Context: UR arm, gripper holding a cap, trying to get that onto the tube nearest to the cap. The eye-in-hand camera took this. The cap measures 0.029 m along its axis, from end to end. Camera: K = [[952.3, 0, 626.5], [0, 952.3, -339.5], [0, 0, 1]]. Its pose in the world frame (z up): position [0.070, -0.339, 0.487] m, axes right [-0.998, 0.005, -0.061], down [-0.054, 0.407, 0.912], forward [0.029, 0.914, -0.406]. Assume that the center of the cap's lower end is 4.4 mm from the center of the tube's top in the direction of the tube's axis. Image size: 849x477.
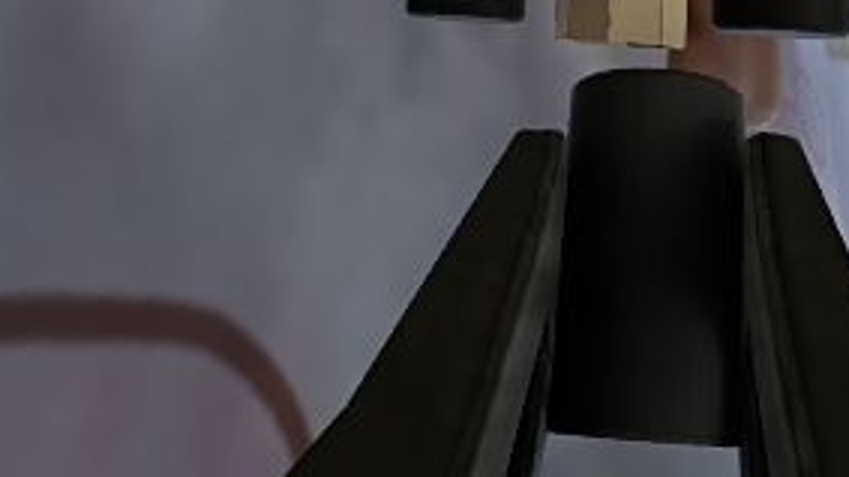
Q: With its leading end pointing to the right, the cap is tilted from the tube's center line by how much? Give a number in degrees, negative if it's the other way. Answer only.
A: 0

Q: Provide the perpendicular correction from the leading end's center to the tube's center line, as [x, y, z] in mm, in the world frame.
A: [4.4, -0.1, 0.0]

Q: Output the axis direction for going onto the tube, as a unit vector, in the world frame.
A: [0.00, 0.00, -1.00]

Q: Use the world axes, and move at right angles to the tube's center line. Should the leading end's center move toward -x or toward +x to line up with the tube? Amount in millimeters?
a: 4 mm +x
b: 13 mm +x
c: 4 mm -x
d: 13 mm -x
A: a

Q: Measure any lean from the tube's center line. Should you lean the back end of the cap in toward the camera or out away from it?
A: away

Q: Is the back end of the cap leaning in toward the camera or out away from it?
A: toward
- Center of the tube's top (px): (619, 44)
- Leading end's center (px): (658, 90)
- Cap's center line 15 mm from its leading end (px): (651, 254)
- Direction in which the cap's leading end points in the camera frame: [0.06, -0.78, 0.62]
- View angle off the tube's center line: 88 deg
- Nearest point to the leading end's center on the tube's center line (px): (617, 88)
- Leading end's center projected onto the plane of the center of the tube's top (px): (660, 47)
